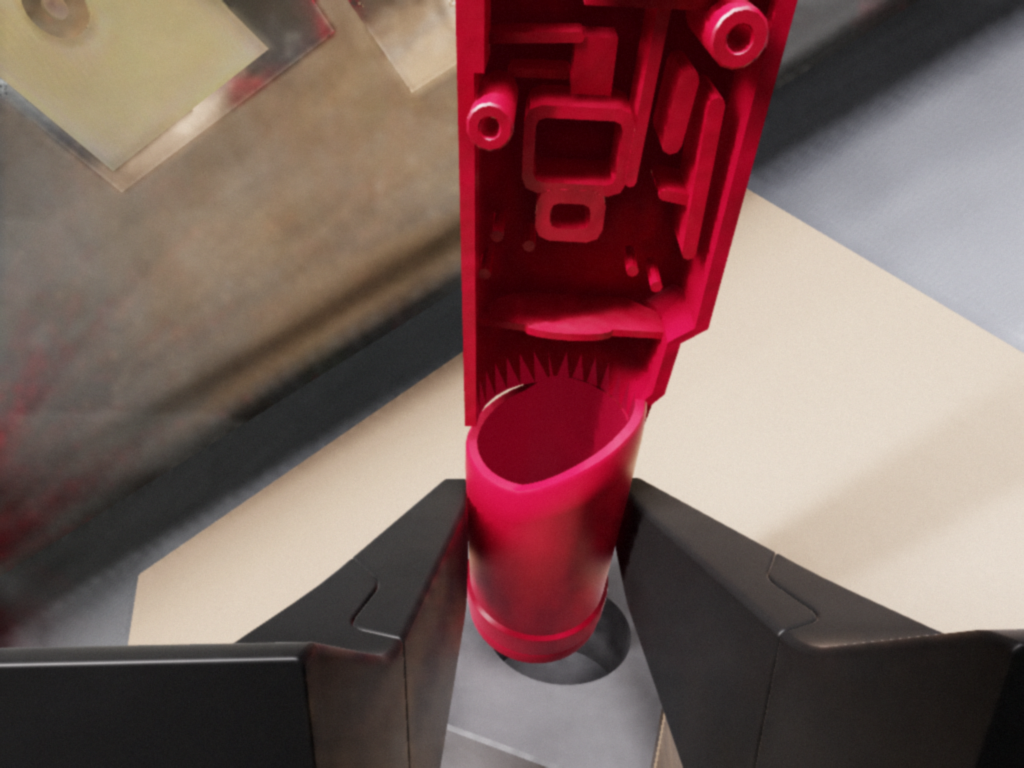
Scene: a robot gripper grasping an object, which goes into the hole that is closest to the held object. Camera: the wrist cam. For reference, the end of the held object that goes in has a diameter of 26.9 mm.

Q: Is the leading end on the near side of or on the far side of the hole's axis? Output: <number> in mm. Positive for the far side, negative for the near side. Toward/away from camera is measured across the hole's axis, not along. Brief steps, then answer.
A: Leading end at (534, 600), hole at (558, 627)
Gap along the axis ≈ 5.1 mm
Pushed straight in, it lands at (533, 620)
Its miss has a component of 4.0 px to the far side
Scale that way ≈ 3.55 px/mm
Offset = 4.0 / 3.55 = 1.1 mm
Final answer: +1.1

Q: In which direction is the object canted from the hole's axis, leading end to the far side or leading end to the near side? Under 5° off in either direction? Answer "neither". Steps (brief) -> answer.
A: If it were straight, the object would be seen about 50° from end-on
It's seen about 31° from end-on
Its tail end leans 50 - 31 = 19° to the near side, so its leading end points to the far side
Final answer: Far side
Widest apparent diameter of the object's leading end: 132 px
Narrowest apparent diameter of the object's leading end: 119 px
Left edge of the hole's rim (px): (487, 620)
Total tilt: 19°
